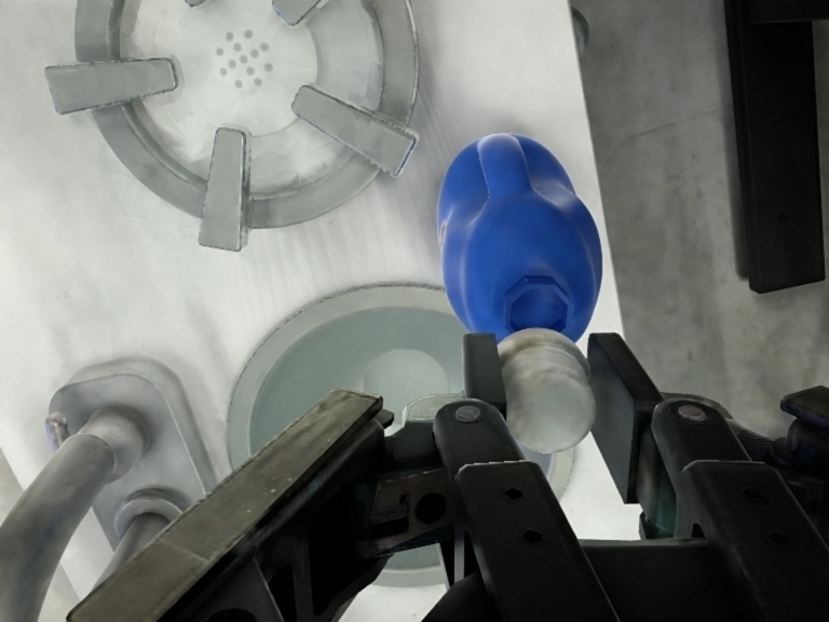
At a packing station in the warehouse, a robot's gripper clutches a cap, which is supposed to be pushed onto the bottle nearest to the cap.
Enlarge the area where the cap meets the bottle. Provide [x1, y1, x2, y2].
[430, 240, 700, 510]
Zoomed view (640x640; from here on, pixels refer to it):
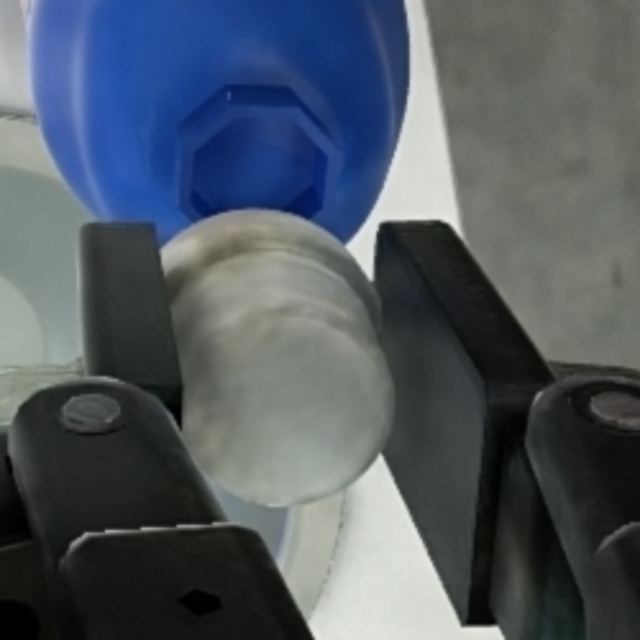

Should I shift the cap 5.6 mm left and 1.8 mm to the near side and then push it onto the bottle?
No. That move goes the wrong way. Tilt the cap's rear end 3 degrees left and 7 degrees to the far side, pivoting on its leading end. Shift the cap 5.6 mm right and 1.8 mm to the near side. Then push it straight on.
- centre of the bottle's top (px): (259, 181)
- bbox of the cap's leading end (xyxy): [128, 207, 373, 438]
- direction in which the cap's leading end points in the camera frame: [0.02, -0.23, 0.97]
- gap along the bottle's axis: 31.2 mm
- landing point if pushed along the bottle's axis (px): (217, 208)
